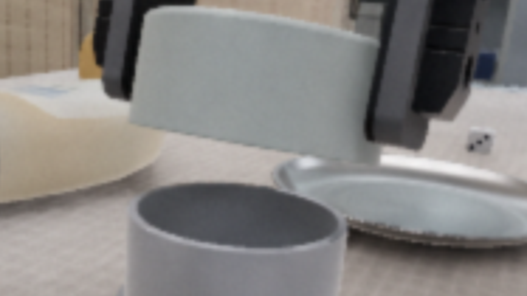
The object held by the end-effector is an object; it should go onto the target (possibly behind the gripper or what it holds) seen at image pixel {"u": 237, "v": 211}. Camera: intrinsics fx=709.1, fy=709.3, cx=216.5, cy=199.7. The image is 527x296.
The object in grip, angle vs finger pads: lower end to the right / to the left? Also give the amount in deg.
0°
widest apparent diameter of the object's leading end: 255 px
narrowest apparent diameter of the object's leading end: 5 px
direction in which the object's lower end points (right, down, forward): [-0.17, 0.98, 0.10]
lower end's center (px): [252, 144]
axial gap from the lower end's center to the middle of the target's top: 13.4 mm

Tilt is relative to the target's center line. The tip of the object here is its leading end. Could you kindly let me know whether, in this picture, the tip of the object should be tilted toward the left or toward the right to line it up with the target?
The tip should be tilted toward the right.

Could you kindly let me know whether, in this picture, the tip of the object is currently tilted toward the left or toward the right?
The tip is tilted toward the left.

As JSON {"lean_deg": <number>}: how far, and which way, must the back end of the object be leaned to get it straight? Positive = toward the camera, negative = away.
{"lean_deg": 11}

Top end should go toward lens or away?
toward
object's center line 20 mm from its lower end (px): [269, 46]
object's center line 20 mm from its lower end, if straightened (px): [261, 45]

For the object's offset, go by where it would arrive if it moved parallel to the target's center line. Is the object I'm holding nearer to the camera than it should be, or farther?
It's farther than it should be.
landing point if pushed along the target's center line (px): [247, 206]

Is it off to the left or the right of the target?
right

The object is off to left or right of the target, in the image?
Right
